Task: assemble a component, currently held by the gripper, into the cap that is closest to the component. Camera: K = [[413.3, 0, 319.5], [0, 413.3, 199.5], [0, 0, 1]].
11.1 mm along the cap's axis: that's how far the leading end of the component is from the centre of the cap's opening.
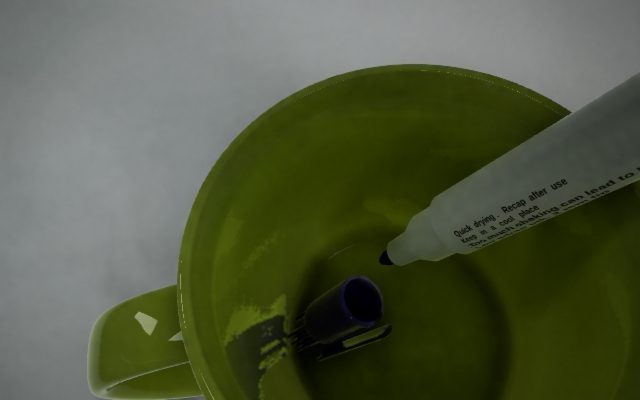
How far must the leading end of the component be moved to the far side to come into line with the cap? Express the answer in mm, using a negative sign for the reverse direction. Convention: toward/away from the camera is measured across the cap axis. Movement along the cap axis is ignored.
-3.5
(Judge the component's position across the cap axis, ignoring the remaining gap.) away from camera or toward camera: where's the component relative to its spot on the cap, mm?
away from camera, 3.5 mm
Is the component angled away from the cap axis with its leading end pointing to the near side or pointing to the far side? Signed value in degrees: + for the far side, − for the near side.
2
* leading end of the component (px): (380, 261)
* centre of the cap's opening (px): (363, 299)
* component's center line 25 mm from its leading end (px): (443, 228)
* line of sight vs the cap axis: 39°
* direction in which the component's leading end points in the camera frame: [-0.49, 0.43, 0.76]
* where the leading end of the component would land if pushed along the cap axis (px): (359, 275)
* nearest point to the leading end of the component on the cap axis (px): (385, 287)
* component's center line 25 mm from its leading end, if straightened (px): (441, 222)
